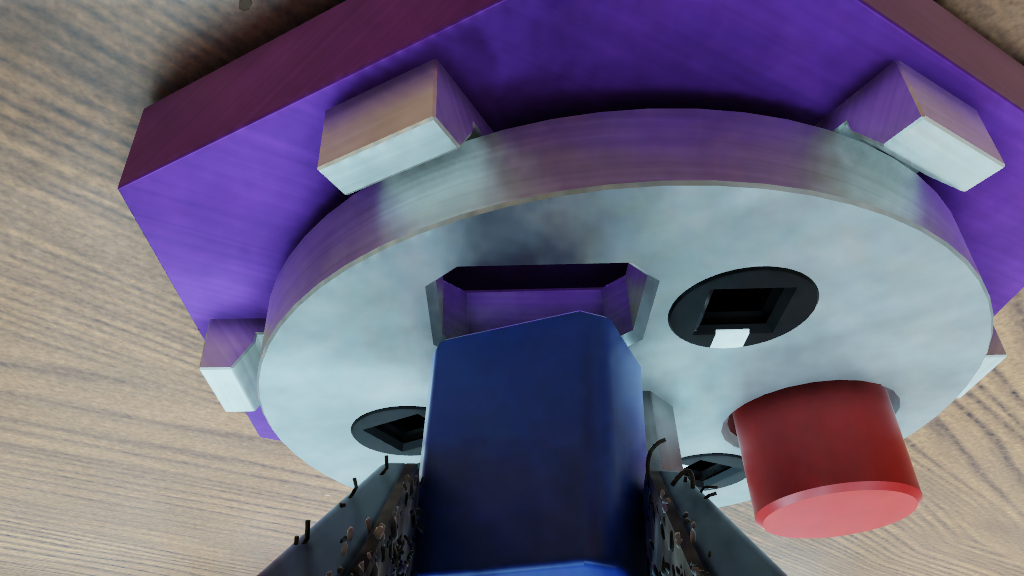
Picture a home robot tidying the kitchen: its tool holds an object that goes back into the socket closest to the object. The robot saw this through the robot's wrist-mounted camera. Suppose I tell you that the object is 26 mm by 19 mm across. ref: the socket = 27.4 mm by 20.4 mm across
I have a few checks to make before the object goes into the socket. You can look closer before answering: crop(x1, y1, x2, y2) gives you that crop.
crop(290, 76, 790, 576)
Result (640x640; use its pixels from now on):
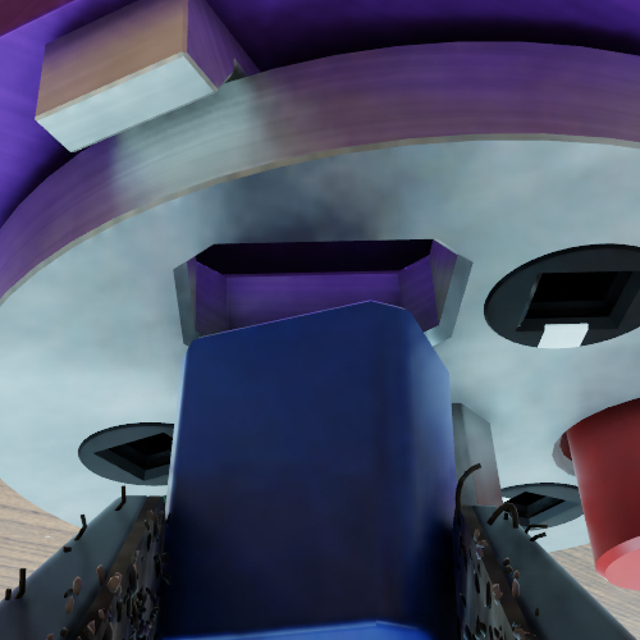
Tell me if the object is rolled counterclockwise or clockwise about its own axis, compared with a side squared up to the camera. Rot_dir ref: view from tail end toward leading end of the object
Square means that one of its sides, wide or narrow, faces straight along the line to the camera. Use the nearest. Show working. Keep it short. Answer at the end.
Across its leading end, its midline runs from (210, 378) to (430, 335)
Square to the camera, that would run from (196, 355) to (435, 360)
So it's rolled about 24° counterclockwise
Final answer: Counterclockwise
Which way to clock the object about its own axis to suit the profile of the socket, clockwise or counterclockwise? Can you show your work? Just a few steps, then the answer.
Across its leading end, its midline runs from (210, 378) to (430, 335)
Matched to the socket, that would run from (196, 353) to (434, 362)
So it's rolled about 25° counterclockwise
Final answer: Clockwise
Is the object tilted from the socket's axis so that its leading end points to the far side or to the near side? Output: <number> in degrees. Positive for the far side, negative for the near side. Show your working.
If it were straight, the object would be seen about 61° from end-on
It's seen about 60° from end-on
Its tail end leans 61 - 60 = 1° to the near side, so its leading end points to the far side
Final answer: 1
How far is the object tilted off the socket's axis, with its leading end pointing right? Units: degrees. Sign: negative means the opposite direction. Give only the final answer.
4
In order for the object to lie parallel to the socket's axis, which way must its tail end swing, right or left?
Right
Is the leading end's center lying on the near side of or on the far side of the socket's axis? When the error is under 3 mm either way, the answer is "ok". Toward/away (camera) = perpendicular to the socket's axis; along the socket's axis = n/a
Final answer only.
Far side
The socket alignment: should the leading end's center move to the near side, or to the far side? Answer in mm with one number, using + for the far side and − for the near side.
-6.6
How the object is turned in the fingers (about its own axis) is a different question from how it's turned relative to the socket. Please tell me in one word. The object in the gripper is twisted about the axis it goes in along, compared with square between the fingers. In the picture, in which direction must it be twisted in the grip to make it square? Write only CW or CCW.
CW
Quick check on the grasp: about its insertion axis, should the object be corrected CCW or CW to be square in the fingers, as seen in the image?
CW
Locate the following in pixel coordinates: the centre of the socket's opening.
(320, 305)
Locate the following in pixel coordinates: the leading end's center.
(315, 357)
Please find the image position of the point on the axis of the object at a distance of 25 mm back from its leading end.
(310, 586)
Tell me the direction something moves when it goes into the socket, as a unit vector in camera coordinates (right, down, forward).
[-0.04, -0.82, 0.56]
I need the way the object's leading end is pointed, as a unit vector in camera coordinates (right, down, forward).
[0.04, -0.82, 0.58]
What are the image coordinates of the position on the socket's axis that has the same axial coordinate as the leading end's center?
(322, 326)
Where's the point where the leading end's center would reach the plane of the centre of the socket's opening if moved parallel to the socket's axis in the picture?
(314, 337)
